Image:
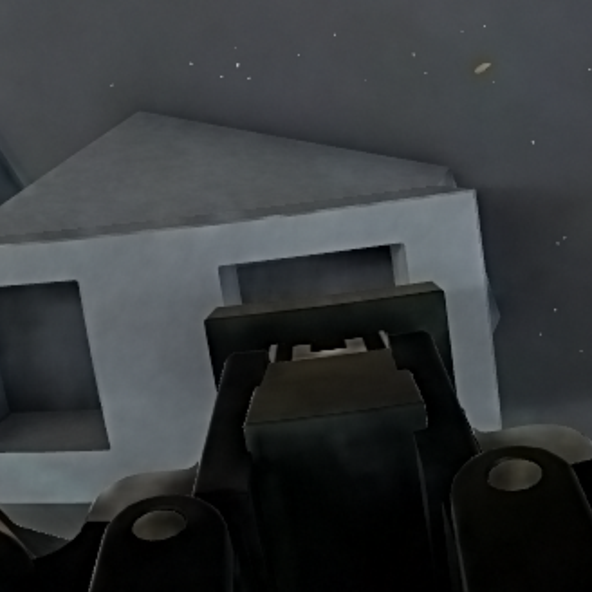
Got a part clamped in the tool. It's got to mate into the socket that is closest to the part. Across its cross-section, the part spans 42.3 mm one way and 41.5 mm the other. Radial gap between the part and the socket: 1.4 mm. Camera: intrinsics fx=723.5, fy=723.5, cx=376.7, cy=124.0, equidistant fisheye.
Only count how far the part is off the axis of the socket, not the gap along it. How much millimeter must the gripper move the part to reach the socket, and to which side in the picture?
2.0 mm to the left
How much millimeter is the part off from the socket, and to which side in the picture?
2.0 mm to the right
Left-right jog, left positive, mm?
2.0 mm
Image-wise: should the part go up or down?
Up
